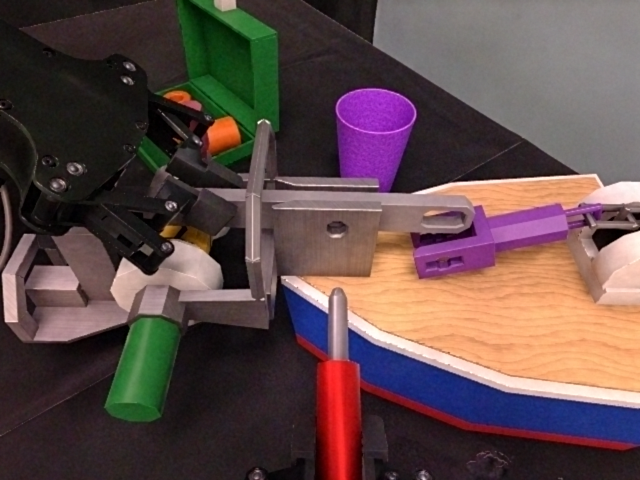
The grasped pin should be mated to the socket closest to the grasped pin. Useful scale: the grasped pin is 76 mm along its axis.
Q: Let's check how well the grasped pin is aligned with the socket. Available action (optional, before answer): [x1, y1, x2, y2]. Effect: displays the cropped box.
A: [250, 200, 420, 370]
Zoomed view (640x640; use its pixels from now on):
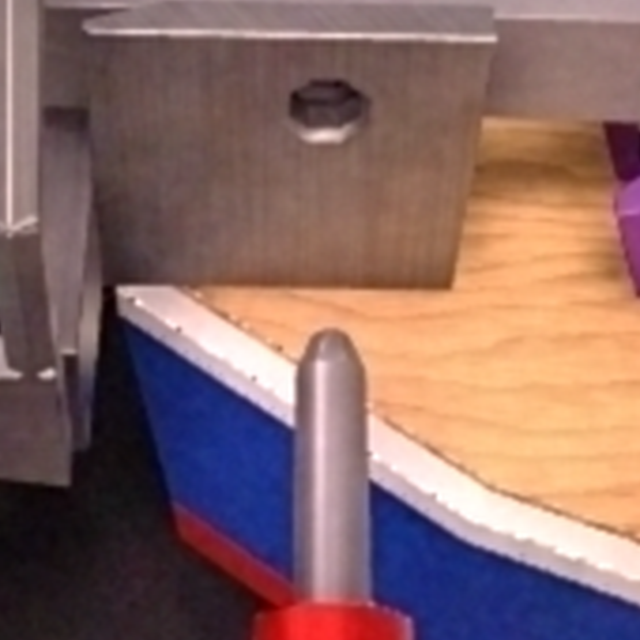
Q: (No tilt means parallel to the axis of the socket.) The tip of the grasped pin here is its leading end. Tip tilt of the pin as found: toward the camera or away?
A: As found, the tip is tilted 9.0° toward the camera.
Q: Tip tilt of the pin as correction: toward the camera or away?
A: As correction, the tip should be tilted 9.0° away from the camera.
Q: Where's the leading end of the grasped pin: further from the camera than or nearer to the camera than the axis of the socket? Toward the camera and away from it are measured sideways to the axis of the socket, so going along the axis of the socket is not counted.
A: further
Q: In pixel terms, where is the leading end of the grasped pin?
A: (330, 334)
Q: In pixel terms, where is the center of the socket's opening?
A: (326, 110)
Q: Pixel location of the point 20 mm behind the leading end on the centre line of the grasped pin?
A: (331, 502)
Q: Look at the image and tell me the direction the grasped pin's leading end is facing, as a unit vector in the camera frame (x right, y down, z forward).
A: [0.02, -0.85, 0.53]
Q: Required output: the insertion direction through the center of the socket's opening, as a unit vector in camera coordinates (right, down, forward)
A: [0.01, -0.75, 0.66]
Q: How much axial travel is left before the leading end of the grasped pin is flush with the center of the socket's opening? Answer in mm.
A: 32.1 mm
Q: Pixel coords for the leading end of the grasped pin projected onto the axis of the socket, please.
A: (330, 319)
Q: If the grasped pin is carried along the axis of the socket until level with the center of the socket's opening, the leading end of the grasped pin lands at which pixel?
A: (326, 126)
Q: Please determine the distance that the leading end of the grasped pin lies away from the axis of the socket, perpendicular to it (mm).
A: 3.0 mm
